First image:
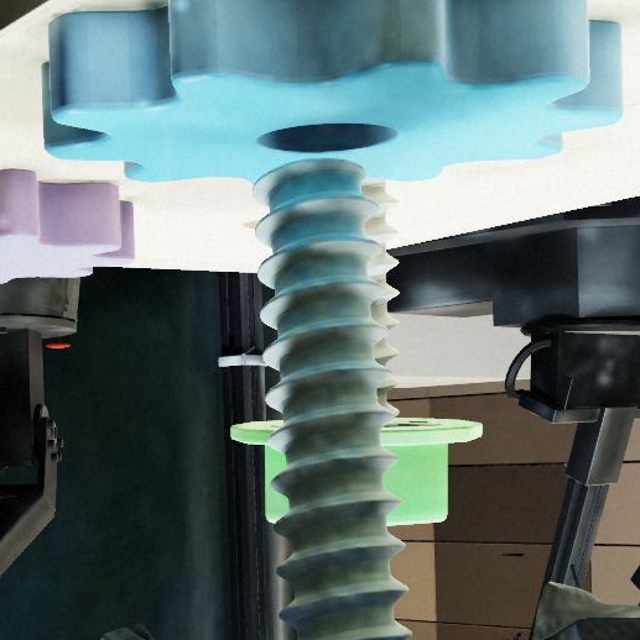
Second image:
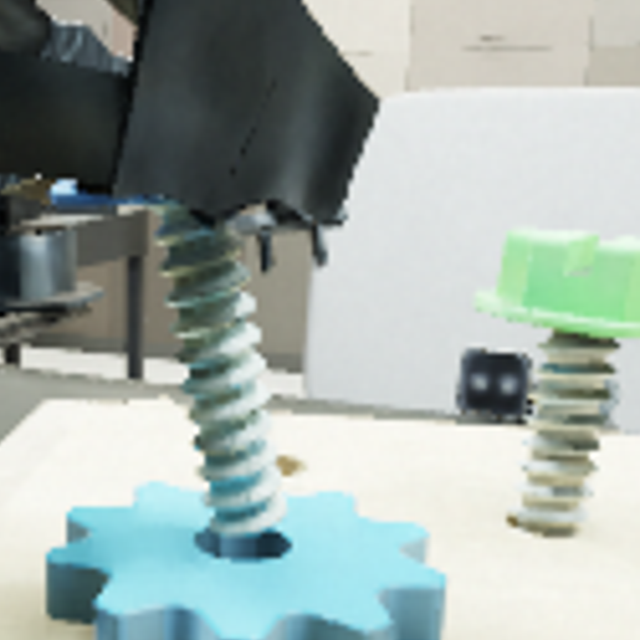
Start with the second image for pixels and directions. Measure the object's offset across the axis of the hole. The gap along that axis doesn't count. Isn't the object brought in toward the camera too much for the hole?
Yes

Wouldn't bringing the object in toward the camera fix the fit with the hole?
No

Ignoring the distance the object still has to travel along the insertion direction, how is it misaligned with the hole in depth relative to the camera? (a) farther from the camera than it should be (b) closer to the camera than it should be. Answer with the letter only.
b

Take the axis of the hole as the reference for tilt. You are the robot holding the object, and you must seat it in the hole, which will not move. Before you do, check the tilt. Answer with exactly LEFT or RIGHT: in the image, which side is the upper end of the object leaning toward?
LEFT

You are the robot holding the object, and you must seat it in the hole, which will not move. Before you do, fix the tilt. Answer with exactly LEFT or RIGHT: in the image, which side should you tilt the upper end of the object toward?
RIGHT

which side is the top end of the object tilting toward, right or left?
left

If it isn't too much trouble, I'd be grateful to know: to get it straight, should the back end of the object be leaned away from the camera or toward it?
Away

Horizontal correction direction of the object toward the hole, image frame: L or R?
L

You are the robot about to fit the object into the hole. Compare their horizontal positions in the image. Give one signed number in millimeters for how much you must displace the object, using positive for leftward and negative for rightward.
+0.7 mm
